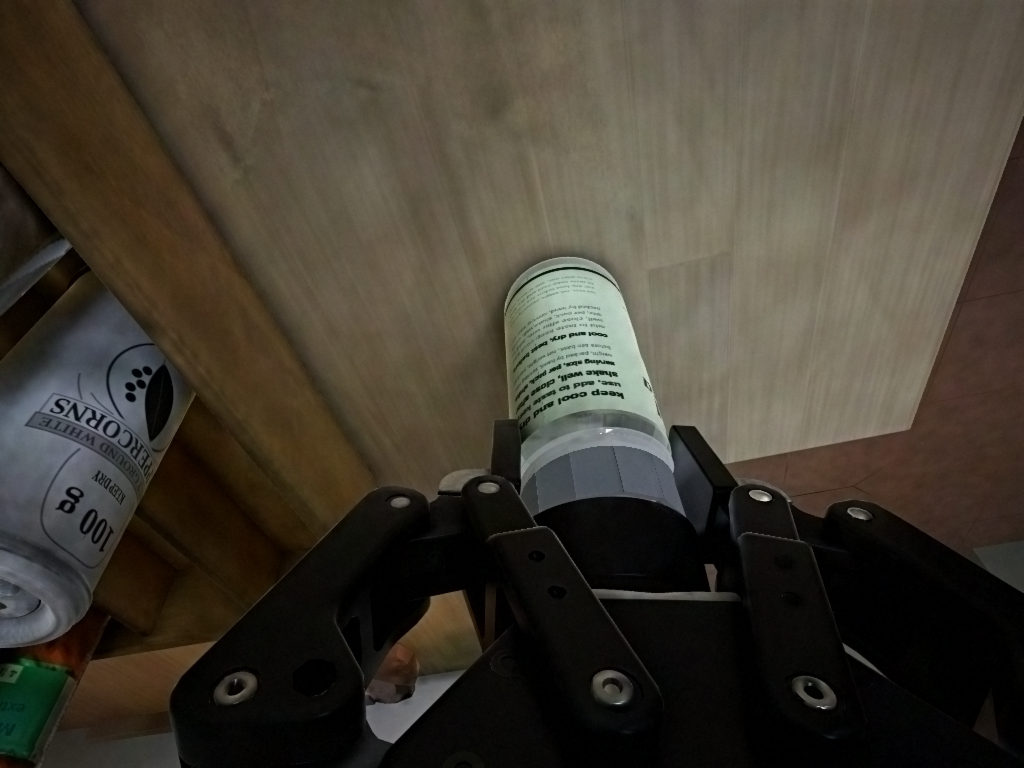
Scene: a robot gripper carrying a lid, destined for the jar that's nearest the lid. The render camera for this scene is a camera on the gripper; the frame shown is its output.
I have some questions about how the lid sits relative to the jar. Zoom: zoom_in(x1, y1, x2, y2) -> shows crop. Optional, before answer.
zoom_in(460, 360, 770, 670)
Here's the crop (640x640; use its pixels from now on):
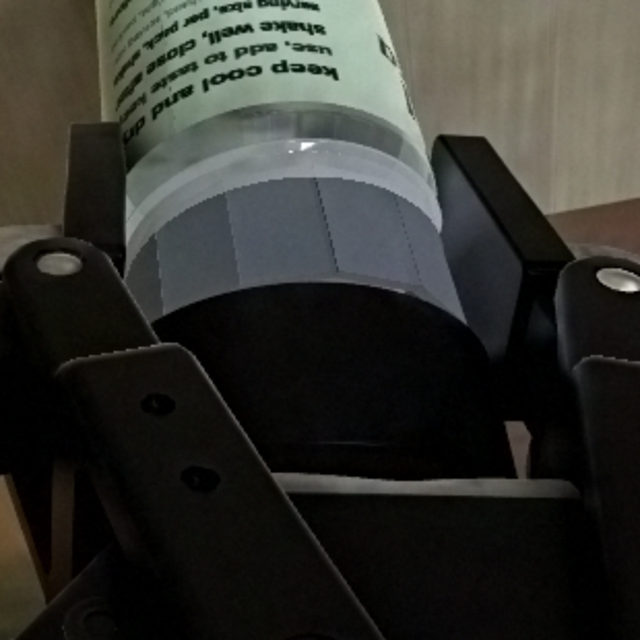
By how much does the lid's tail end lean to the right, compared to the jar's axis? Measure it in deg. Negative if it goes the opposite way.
-4
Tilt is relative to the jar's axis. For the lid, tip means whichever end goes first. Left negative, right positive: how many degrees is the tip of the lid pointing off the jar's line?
4°
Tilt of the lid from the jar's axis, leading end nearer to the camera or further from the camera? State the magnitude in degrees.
nearer, 1 degree
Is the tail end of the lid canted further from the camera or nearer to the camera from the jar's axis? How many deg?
further, 1 degree
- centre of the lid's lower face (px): (291, 392)
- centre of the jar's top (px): (301, 373)
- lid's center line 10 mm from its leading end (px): (300, 468)
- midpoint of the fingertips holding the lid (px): (268, 186)
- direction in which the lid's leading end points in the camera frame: [0.01, -0.70, 0.72]
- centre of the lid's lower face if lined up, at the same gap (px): (305, 392)
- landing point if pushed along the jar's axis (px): (288, 374)
